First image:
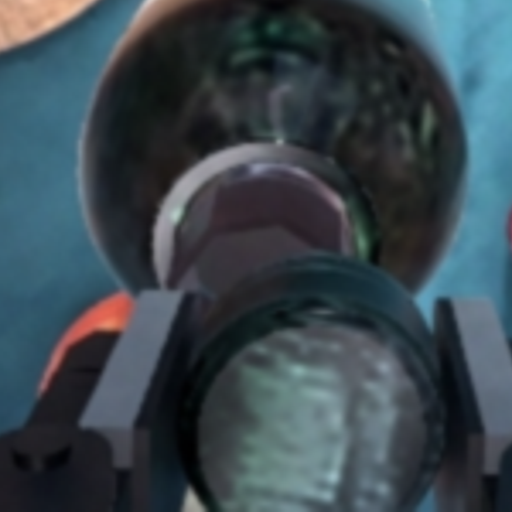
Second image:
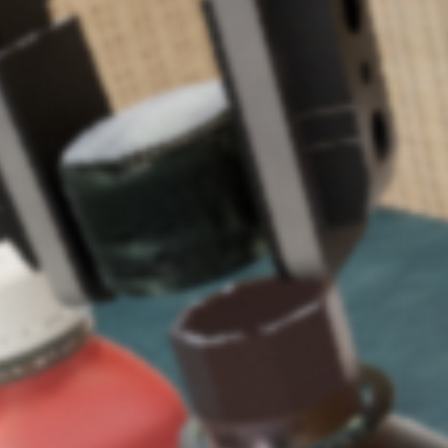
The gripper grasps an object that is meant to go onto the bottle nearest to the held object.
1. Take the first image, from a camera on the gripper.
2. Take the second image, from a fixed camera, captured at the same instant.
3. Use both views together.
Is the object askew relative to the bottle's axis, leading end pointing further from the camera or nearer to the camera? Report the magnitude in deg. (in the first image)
Further, 7°

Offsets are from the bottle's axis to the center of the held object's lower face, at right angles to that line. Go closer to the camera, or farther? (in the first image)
Closer.
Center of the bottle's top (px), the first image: (260, 303)
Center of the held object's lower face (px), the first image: (314, 367)
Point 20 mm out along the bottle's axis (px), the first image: (250, 384)
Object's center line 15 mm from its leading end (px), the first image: (313, 420)
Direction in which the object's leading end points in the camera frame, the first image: [-0.05, -0.10, 0.99]
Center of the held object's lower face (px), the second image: (201, 244)
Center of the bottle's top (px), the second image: (251, 305)
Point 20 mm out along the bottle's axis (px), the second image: (209, 165)
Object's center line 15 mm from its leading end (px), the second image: (164, 146)
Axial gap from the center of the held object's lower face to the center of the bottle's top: 8.3 mm
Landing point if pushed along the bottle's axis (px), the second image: (218, 298)
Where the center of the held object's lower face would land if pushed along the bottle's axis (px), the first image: (315, 335)
